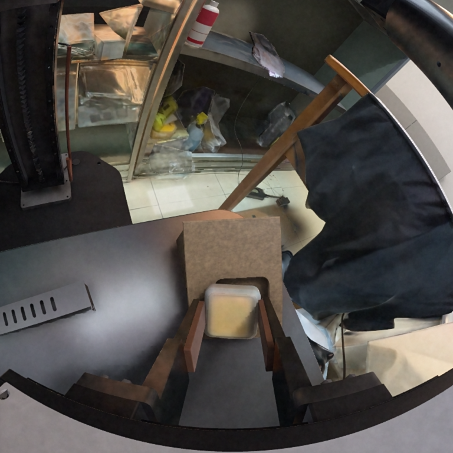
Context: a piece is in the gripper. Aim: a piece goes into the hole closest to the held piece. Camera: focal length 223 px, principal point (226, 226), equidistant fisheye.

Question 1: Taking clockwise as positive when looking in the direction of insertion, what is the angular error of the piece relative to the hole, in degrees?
6°

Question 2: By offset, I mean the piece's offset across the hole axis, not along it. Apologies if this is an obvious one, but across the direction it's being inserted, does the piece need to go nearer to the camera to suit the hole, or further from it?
nearer

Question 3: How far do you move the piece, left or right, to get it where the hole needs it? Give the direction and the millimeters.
7 mm right

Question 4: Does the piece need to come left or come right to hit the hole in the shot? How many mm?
Right, 7 mm

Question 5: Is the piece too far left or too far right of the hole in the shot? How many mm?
Left, 7 mm

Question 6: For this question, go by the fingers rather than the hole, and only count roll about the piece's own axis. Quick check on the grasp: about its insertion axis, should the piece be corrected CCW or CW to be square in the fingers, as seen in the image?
CCW
